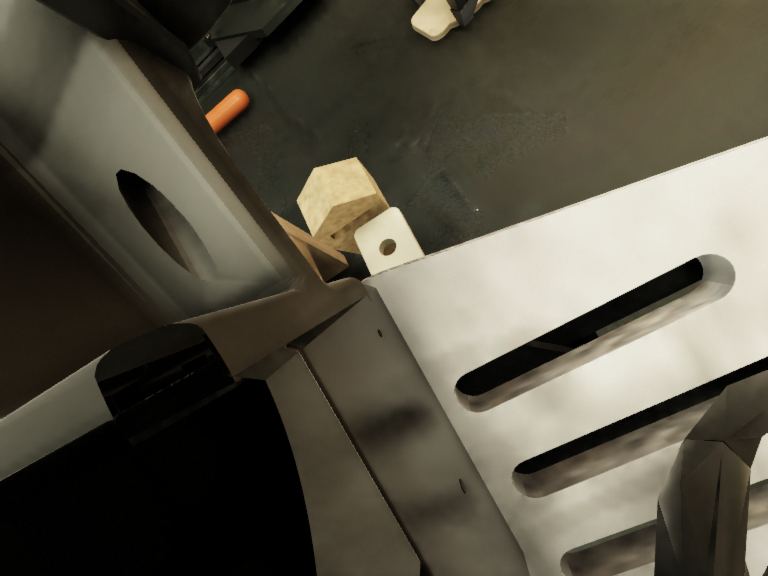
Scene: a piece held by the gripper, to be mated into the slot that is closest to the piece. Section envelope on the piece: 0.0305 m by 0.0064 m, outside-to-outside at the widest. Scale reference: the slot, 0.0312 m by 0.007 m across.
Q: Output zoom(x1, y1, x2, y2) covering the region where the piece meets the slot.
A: zoom(300, 160, 440, 300)
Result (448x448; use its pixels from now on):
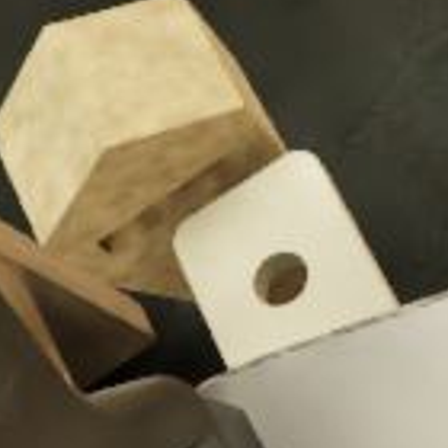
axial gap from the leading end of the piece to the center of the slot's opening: 4.7 mm
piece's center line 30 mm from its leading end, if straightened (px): [313, 326]
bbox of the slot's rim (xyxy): [94, 148, 249, 256]
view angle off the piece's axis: 54°
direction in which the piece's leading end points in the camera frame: [-0.38, -0.83, 0.42]
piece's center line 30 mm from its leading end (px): [306, 323]
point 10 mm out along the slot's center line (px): [194, 247]
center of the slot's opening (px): [172, 204]
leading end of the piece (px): [241, 191]
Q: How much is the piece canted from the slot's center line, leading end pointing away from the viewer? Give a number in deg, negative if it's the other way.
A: 5
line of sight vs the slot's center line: 58°
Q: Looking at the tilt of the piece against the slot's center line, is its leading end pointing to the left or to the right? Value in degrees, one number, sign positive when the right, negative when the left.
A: 2
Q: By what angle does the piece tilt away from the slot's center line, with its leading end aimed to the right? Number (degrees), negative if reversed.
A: 2
